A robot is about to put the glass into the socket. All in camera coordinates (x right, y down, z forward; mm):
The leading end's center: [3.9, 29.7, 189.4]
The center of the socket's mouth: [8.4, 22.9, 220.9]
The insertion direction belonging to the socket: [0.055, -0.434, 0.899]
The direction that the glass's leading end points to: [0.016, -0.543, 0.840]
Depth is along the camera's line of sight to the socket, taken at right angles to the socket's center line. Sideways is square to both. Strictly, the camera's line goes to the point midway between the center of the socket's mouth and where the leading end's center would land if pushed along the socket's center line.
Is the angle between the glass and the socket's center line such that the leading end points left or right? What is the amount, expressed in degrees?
2 degrees left

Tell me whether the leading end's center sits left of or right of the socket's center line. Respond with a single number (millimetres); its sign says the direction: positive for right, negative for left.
-3

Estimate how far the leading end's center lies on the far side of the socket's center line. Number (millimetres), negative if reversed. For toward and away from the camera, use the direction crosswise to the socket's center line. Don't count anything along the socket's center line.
-8

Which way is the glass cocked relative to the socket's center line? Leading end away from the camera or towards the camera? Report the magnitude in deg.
7 degrees towards
